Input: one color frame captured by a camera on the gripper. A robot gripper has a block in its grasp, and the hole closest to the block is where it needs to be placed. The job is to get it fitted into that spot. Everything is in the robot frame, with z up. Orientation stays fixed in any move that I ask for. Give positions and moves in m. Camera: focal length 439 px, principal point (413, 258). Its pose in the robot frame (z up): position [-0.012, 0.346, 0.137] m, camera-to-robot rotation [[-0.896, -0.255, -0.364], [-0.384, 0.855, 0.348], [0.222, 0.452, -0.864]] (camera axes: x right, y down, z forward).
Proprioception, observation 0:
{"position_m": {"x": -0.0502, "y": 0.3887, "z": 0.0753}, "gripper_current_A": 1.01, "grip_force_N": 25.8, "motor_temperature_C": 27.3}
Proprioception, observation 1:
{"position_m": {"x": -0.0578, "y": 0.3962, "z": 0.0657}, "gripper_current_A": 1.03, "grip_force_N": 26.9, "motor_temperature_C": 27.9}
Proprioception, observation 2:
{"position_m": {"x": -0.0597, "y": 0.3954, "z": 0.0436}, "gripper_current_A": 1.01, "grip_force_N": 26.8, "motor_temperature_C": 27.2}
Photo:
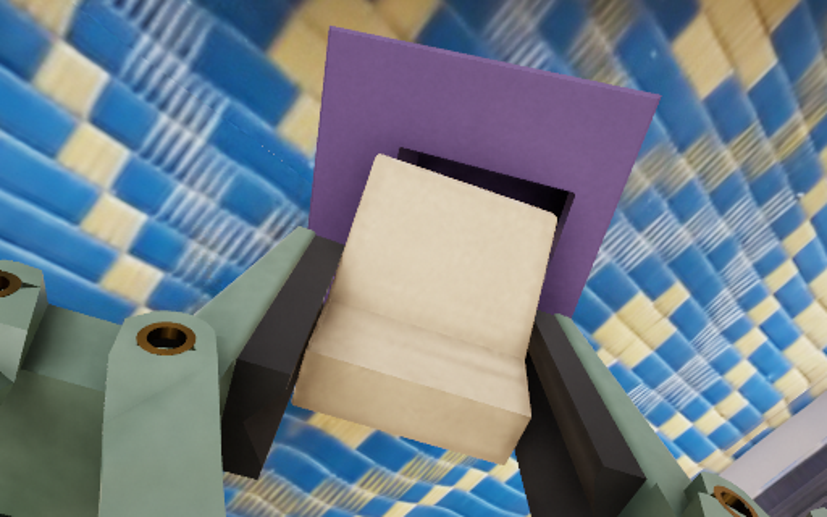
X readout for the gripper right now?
-0.0597 m
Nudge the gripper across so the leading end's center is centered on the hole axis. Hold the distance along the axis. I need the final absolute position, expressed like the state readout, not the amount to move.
{"x": -0.0630, "y": 0.3944, "z": 0.0457}
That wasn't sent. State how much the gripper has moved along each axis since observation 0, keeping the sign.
{"x": -0.0095, "y": 0.0067, "z": -0.0317}
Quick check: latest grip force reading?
26.8 N
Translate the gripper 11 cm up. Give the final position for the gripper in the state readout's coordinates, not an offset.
{"x": -0.0597, "y": 0.3954, "z": 0.1536}
